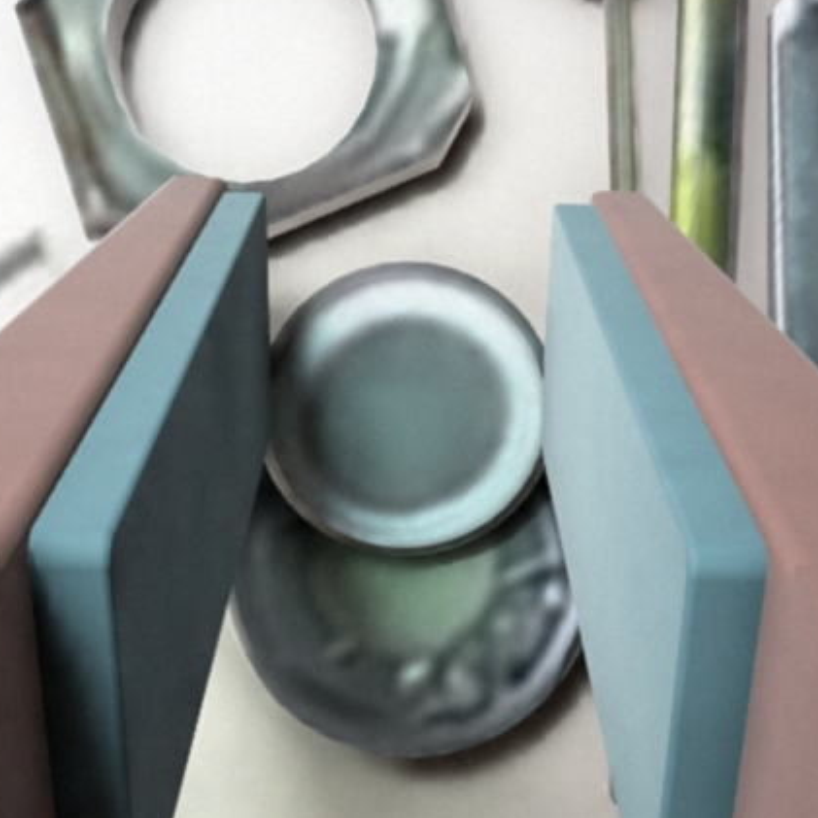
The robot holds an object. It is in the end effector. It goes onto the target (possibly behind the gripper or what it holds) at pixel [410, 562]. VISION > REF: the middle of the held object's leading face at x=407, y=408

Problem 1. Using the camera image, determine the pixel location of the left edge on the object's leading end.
x=258, y=407
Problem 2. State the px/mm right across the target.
11.9
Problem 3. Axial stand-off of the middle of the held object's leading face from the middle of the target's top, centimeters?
Unclear when looking along the axis: probably 0.00 to 0.90 cm. A look from the side would settle it.
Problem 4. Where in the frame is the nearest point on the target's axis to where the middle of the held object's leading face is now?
x=410, y=565
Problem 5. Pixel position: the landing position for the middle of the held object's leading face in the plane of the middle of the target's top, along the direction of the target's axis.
x=407, y=410
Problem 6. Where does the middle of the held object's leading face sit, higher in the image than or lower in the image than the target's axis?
higher
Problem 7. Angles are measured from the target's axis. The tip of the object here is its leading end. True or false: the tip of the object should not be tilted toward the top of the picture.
True
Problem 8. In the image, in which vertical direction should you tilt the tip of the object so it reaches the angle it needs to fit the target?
Down
